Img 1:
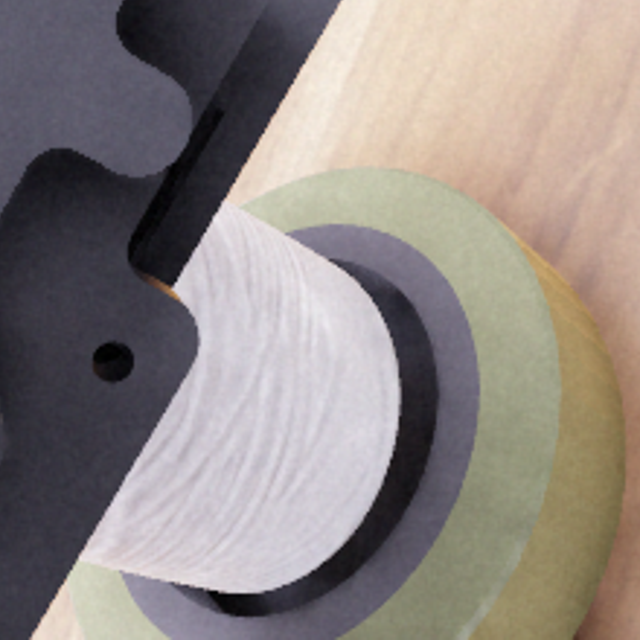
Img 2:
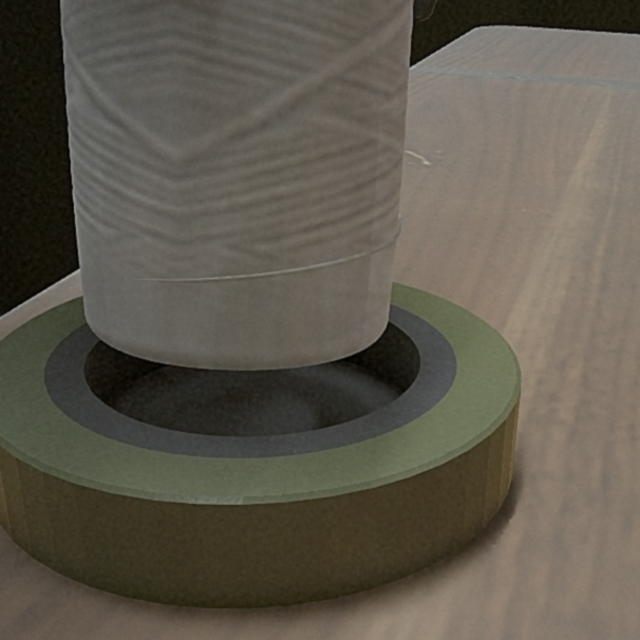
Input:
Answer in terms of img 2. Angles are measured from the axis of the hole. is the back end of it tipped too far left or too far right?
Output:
right
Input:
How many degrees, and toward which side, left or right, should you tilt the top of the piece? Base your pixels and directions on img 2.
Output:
2 degrees, left
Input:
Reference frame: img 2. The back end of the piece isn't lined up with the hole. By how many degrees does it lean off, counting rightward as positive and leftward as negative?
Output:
+2°
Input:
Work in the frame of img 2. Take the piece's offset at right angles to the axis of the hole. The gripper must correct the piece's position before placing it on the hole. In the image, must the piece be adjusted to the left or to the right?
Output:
To the right
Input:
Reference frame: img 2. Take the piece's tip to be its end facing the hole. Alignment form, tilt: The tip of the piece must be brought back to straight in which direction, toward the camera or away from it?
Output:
The tip must be brought back 7° away from the camera.
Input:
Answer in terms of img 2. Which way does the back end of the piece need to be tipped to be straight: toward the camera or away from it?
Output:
The back end needs to be tipped toward the camera.
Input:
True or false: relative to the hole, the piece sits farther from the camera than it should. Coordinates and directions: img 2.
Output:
True
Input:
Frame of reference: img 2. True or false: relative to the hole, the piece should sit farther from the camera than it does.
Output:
False
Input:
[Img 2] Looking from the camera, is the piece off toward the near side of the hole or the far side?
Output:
Far side
